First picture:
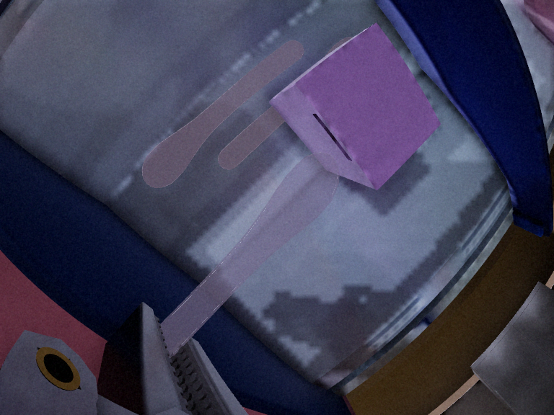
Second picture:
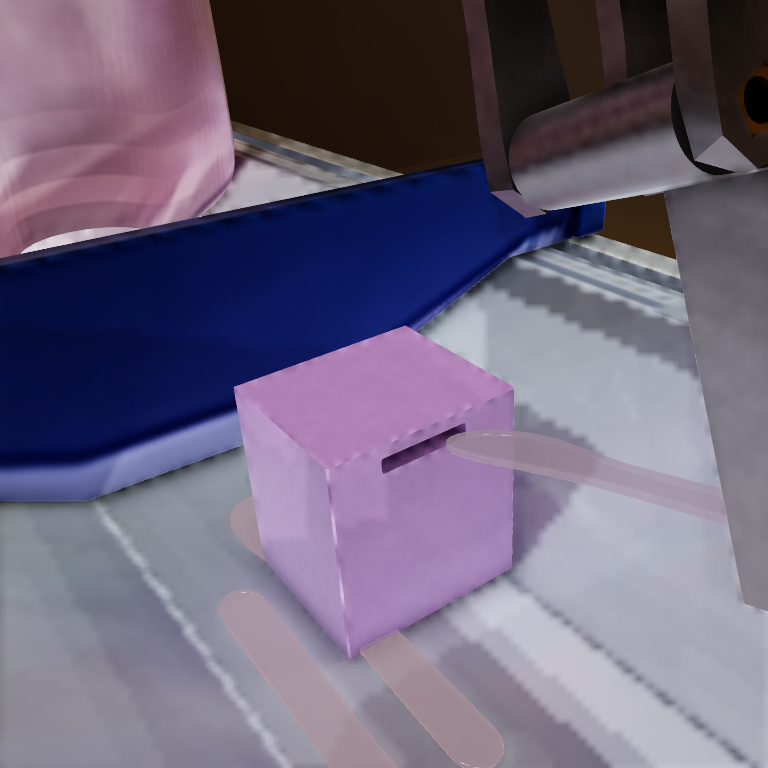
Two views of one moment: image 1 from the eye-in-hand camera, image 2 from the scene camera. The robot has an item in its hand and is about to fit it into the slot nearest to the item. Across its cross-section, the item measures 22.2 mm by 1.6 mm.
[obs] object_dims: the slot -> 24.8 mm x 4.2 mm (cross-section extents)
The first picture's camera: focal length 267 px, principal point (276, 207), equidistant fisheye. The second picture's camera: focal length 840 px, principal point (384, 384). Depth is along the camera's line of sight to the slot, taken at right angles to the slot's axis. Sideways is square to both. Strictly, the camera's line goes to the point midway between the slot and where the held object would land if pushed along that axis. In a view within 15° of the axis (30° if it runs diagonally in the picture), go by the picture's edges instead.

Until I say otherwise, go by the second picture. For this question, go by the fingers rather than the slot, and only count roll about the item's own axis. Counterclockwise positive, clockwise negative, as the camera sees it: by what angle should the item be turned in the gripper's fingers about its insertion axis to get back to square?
7°
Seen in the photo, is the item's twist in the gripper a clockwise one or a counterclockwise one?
It's a clockwise twist.
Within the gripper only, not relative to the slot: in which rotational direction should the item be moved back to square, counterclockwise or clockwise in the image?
Counterclockwise
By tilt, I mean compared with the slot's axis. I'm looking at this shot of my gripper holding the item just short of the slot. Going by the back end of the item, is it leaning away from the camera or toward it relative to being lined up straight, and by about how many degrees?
Toward the camera, 15°
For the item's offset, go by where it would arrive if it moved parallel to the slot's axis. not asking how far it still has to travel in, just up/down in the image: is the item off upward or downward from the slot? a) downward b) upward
b
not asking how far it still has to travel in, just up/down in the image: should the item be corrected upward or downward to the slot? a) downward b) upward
a
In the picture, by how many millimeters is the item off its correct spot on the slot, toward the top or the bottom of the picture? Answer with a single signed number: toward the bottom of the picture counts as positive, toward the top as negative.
-7.8 mm
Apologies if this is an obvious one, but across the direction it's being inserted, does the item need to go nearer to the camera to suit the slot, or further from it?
nearer
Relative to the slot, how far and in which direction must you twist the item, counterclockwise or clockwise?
Twist it 12° counterclockwise.
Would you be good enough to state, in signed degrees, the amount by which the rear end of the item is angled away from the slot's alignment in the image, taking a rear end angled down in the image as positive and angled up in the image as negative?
-10°
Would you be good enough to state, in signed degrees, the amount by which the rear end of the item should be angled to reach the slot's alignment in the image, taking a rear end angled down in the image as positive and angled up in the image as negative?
+10°
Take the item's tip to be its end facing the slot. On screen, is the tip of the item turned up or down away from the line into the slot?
down
